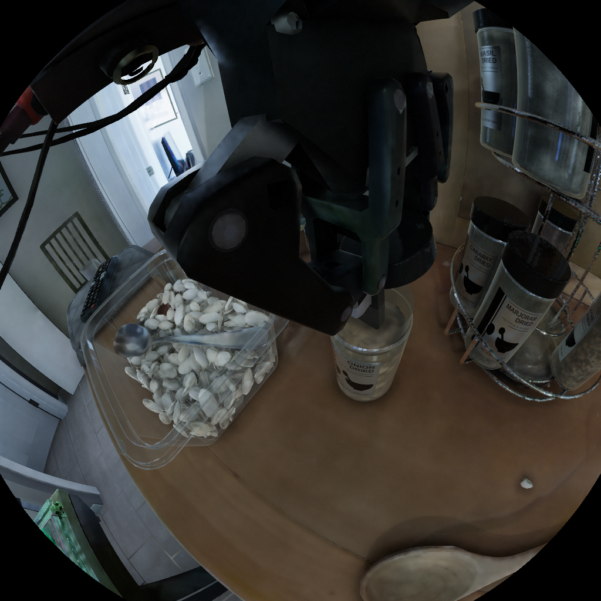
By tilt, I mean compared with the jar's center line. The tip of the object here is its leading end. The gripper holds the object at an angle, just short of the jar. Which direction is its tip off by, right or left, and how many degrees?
Right, 18 degrees
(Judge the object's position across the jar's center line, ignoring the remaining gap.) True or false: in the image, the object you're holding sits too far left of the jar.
False
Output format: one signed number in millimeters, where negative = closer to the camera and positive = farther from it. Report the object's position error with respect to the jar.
20.1
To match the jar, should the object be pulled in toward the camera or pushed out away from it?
Pulled in
